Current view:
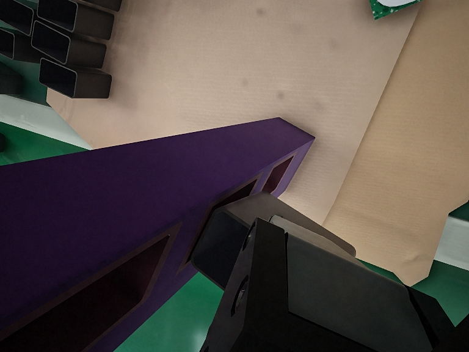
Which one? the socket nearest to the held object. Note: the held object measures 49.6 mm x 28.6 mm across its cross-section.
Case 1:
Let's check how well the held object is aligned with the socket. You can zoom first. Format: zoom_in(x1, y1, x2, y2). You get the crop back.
zoom_in(140, 140, 290, 290)
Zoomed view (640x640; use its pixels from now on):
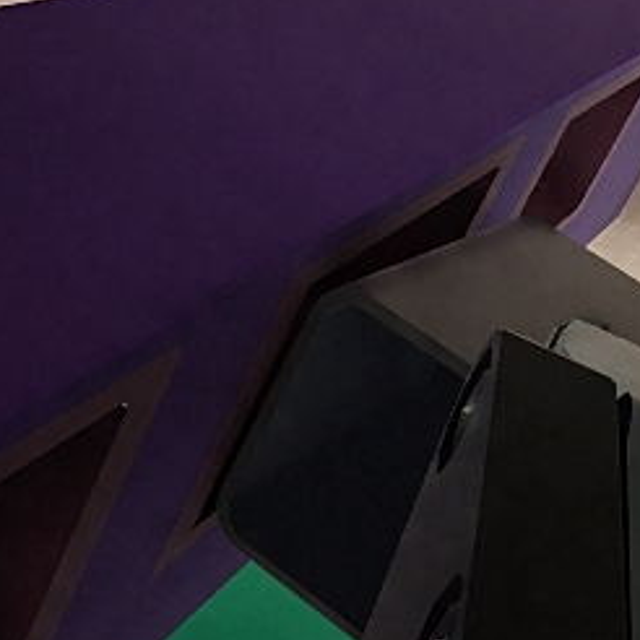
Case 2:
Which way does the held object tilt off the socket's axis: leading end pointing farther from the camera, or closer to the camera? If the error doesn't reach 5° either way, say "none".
none
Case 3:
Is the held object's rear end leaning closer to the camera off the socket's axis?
yes
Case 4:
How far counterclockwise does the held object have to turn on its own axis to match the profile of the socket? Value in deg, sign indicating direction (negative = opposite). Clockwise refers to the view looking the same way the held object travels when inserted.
5.9
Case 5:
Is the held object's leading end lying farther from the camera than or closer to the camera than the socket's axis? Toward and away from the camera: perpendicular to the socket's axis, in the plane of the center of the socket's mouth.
closer
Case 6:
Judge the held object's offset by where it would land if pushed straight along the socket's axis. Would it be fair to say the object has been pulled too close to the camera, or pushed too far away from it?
pulled
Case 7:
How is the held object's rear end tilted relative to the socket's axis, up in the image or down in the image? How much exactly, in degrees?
0.6° down
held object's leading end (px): [379, 343]
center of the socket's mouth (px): [364, 326]
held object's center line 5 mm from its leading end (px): [416, 369]
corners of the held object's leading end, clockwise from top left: [325, 279], [514, 208], [416, 388], [205, 515]
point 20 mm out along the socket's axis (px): [515, 428]
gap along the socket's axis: 3 mm
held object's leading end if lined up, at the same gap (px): [389, 343]
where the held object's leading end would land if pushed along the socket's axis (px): [353, 325]
